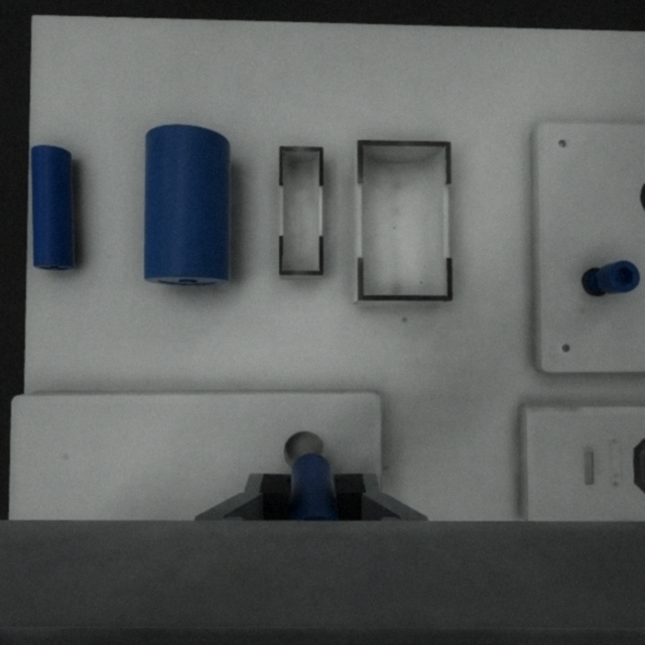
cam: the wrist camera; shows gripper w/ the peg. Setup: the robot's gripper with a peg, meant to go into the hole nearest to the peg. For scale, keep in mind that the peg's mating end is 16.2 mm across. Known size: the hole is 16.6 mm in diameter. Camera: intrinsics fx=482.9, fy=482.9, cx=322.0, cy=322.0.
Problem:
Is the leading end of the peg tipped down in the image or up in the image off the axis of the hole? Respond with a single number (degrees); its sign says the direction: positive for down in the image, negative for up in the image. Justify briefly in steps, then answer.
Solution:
Leading end at [311, 471]
30 mm back along its center line: [313, 509]
If it were straight, that would be at [313, 495]
The difference has a component of 13.4 px down in the image
At about 2.93 px/mm, that's 13.4 / 2.93 = 4.6 mm
Its tail end leans asin(4.6 / 30) = 9° that way, so its leading end points up in the image
So: -9

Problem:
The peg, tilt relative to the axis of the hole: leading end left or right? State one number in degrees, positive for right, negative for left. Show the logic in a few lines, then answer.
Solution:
Leading end at [311, 471]
30 mm back along its center line: [313, 509]
If it were straight, that would be at [313, 495]
The difference has a component of 0.0 px right
At about 2.89 px/mm, that's 0.0 / 2.89 = 0.0 mm
Its tail end leans asin(0.0 / 30) = 0° that way
So: 0

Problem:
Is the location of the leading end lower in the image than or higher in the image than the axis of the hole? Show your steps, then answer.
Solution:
Leading end at [311, 471], hole at [304, 452]
Gap along the axis ≈ 1.9 mm
Pushed straight in, it lands at [311, 470]
Its miss has a component of 18.6 px down in the image
Scale that way ≈ 2.45 px/mm
Offset = 18.6 / 2.45 = 7.6 mm
So: lower
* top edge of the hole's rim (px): [304, 431]
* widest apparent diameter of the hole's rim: 41 px
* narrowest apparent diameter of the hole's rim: 40 px
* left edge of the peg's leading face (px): [291, 472]
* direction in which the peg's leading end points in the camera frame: [-0.04, -0.12, 0.99]
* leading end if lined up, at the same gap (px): [304, 453]
